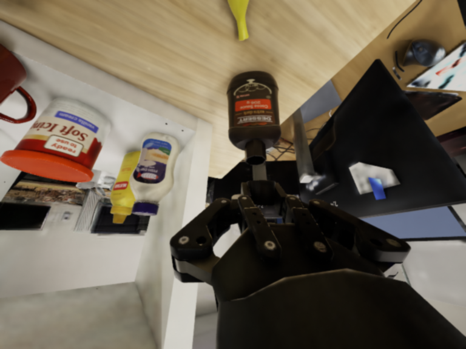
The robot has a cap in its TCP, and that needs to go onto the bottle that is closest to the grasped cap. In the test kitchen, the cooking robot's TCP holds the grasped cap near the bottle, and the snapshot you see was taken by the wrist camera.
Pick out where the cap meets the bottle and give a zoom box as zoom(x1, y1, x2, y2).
zoom(210, 140, 310, 240)
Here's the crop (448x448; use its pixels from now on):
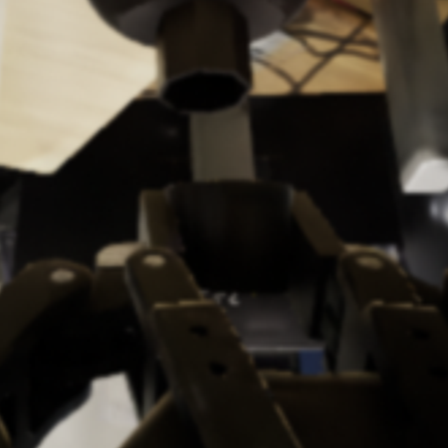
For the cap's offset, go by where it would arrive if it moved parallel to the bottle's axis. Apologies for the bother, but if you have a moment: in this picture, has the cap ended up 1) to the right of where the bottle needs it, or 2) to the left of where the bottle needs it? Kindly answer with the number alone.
1
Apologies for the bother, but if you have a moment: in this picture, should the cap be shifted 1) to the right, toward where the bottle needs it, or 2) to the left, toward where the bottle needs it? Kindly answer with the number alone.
2
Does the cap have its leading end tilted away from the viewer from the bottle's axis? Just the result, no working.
no
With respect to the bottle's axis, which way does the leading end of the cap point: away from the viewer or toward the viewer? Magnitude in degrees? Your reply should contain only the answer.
toward, 14°
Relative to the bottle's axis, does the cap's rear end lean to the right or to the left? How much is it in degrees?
left, 2°
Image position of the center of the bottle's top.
(204, 93)
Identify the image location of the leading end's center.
(227, 188)
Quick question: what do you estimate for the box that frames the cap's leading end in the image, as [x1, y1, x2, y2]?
[165, 179, 292, 195]
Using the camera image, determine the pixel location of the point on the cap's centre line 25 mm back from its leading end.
(229, 287)
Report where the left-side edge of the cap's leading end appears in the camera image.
(165, 188)
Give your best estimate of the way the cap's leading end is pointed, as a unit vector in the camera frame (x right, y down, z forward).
[0.01, -0.98, 0.18]
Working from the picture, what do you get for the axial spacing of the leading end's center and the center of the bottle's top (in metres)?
0.0281 m
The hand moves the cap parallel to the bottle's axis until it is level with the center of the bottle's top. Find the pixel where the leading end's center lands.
(221, 92)
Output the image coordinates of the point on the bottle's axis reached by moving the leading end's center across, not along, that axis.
(209, 188)
